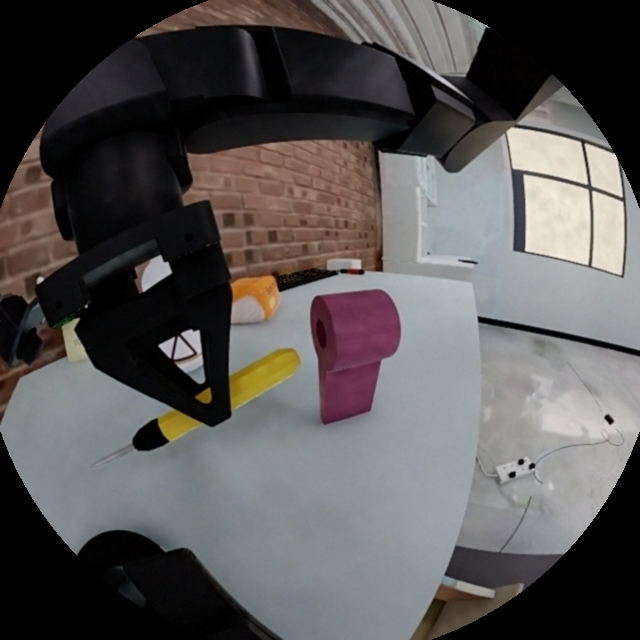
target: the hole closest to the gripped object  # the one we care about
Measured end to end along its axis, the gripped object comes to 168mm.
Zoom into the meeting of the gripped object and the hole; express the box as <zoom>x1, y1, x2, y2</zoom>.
<zoom>200, 260, 330, 390</zoom>
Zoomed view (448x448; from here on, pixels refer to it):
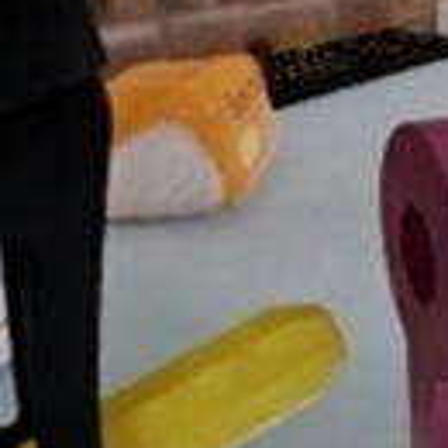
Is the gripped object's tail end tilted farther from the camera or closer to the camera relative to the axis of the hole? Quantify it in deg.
closer, 8°
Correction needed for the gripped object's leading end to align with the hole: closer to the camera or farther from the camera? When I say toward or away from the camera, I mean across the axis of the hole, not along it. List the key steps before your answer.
Leading end at [331, 330], hole at [417, 255]
Gap along the axis ≈ 17.7 mm
Pushed straight in, it lands at [420, 313]
Its miss has a component of 7.1 px farther from the camera
Scale that way ≈ 1.51 px/mm
Offset = 7.1 / 1.51 = 4.7 mm
So: closer
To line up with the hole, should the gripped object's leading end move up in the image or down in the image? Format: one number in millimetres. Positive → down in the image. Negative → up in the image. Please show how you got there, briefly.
Leading end at [331, 330], hole at [417, 255]
Gap along the axis ≈ 17.7 mm
Pushed straight in, it lands at [420, 313]
Its miss has a component of 58.1 px down in the image
Scale that way ≈ 5.27 px/mm
Offset = 58.1 / 5.27 = 11.0 mm
So: -11.0
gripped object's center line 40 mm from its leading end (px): [144, 438]
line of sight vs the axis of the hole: 73°
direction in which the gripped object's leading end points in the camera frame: [0.79, -0.43, 0.44]
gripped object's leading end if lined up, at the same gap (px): [325, 271]
